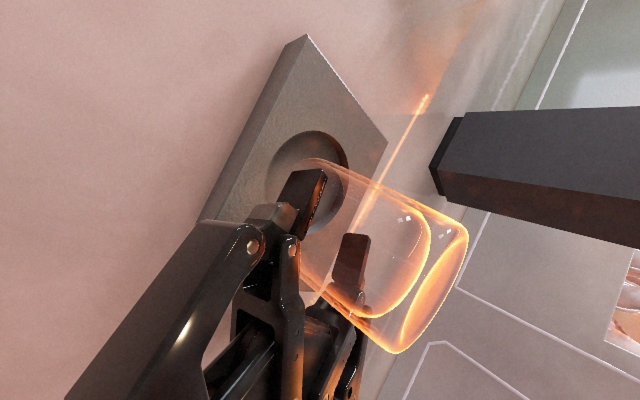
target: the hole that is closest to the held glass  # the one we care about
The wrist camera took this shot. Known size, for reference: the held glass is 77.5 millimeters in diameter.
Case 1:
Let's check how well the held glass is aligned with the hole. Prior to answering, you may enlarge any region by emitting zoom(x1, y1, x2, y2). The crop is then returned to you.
zoom(170, 20, 540, 390)
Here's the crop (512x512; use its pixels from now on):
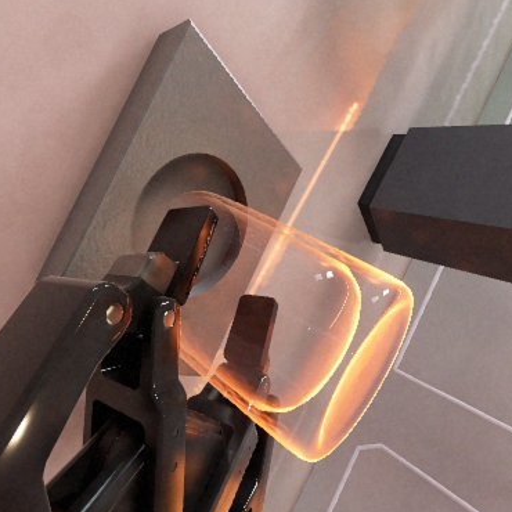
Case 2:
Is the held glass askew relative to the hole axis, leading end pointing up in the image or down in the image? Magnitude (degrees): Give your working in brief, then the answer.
Leading end at (190, 262)
50 mm back along its center line: (259, 307)
If it were straight, that would be at (263, 299)
The difference has a component of 9.1 px down in the image
At about 2.42 px/mm, that's 9.1 / 2.42 = 3.8 mm
Its tail end leans asin(3.8 / 50) = 4° that way, so its leading end points up in the image
Answer: 4 deg up
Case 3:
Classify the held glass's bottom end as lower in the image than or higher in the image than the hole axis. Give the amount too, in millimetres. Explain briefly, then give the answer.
Leading end at (190, 262), hole at (197, 230)
Gap along the axis ≈ 3.3 mm
Pushed straight in, it lands at (186, 260)
Its miss has a component of 32.6 px down in the image
Scale that way ≈ 1.83 px/mm
Offset = 32.6 / 1.83 = 17.8 mm
Answer: 17.8 mm lower
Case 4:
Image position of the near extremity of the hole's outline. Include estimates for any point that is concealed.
(137, 200)
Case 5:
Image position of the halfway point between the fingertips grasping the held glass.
(237, 251)
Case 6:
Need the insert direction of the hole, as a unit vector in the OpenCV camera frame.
[-0.64, -0.27, 0.72]
